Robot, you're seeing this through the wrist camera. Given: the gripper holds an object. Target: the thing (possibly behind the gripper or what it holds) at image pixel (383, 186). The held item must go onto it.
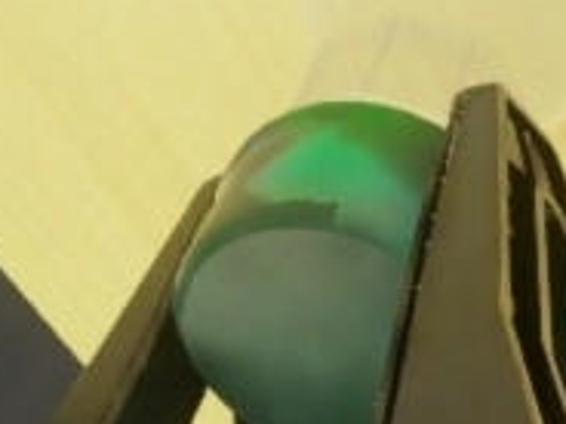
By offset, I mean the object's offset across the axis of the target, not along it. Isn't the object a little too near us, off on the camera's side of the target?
No
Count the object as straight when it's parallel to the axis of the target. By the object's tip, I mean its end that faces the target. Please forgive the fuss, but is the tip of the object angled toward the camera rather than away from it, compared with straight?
No
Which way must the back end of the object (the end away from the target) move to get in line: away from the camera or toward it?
Away from the camera
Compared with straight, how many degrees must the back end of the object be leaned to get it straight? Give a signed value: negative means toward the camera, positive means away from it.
+8.7°
